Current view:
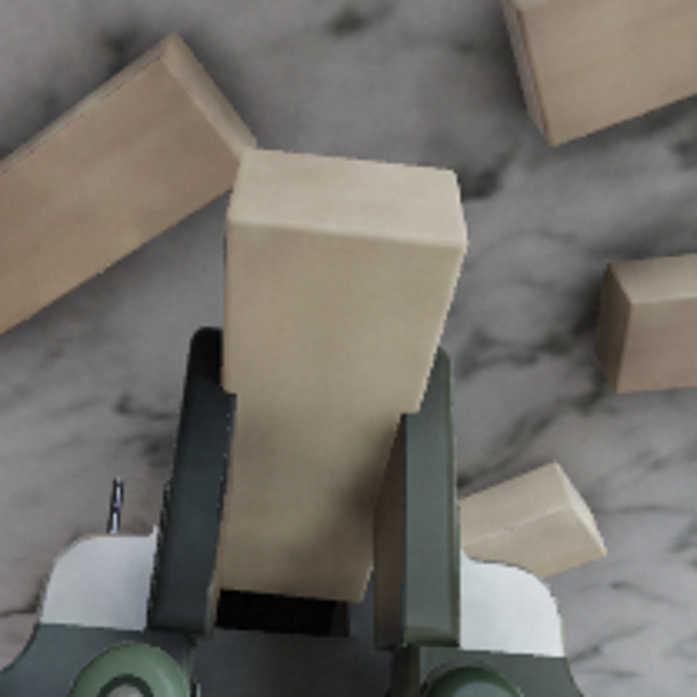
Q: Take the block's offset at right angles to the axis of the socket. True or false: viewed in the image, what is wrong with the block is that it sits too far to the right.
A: True
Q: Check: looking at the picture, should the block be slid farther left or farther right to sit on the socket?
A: Farther left
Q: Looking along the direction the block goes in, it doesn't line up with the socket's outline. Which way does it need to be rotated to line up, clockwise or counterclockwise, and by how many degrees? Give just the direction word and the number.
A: counterclockwise 2
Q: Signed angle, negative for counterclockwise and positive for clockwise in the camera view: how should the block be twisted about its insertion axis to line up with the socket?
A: -2°
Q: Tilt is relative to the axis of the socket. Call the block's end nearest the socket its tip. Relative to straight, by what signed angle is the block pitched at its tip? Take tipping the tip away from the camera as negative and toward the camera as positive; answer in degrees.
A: -6°
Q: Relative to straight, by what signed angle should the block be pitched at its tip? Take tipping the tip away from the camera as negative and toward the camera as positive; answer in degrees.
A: +6°
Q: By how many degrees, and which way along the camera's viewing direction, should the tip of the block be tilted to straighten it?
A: 6° toward the camera
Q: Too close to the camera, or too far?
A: Too far.
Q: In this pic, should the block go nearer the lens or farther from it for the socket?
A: Nearer
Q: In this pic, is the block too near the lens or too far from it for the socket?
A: Too far
